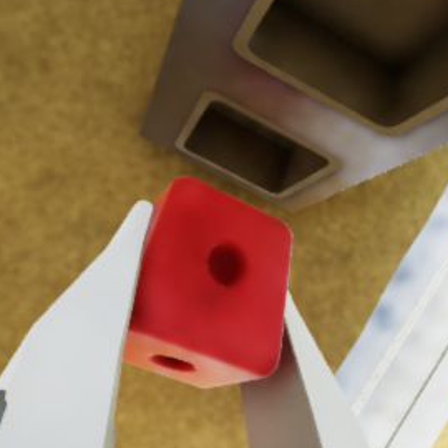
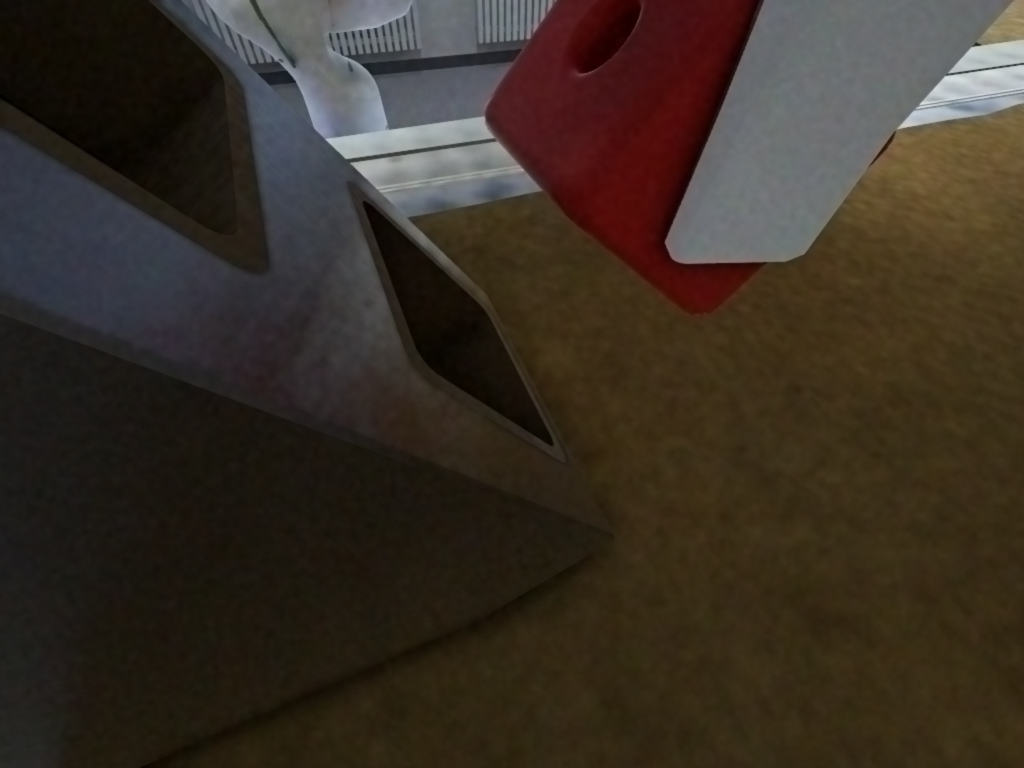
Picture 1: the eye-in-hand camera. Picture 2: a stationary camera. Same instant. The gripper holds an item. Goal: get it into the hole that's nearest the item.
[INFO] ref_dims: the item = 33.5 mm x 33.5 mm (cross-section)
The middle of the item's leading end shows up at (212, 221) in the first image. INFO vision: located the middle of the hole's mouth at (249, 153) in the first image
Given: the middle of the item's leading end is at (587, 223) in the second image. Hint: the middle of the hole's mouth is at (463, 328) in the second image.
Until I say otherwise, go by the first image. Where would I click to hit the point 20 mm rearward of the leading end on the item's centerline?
(191, 296)
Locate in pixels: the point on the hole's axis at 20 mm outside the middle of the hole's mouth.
(227, 210)
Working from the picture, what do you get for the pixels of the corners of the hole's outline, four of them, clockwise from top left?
(212, 97), (333, 162), (276, 195), (181, 147)
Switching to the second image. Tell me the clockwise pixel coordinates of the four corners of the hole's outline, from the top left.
(358, 193), (485, 309), (558, 450), (421, 364)
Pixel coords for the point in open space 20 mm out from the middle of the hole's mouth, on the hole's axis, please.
(557, 256)
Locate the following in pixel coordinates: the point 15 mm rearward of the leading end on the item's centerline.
(662, 135)
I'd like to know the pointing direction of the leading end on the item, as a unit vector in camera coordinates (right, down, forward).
[-0.63, 0.68, 0.37]
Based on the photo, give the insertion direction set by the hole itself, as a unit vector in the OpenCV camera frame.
[-0.79, 0.57, 0.23]
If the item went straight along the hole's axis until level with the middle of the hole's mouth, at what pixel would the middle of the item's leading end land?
(451, 328)
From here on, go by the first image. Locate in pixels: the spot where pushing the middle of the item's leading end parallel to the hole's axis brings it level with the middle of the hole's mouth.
(245, 142)
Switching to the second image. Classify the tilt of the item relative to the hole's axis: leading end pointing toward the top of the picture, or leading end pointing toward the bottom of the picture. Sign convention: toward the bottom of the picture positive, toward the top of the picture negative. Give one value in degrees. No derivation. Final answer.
12
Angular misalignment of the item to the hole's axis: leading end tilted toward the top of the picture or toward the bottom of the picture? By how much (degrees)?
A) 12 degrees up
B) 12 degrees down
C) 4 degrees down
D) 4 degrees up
B
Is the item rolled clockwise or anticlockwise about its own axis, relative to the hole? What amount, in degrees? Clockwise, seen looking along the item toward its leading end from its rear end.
5 degrees clockwise
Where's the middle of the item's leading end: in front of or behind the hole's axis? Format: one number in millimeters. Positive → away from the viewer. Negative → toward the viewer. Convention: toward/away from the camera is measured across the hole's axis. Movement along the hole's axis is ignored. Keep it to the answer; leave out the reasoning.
-6.8
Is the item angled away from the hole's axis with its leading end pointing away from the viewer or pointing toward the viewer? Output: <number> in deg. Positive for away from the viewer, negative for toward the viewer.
7
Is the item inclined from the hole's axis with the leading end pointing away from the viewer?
Yes
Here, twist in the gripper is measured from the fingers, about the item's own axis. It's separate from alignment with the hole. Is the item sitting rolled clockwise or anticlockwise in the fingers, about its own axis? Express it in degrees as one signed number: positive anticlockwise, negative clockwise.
3
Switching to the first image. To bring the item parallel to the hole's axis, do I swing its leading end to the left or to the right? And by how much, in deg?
6 degrees right
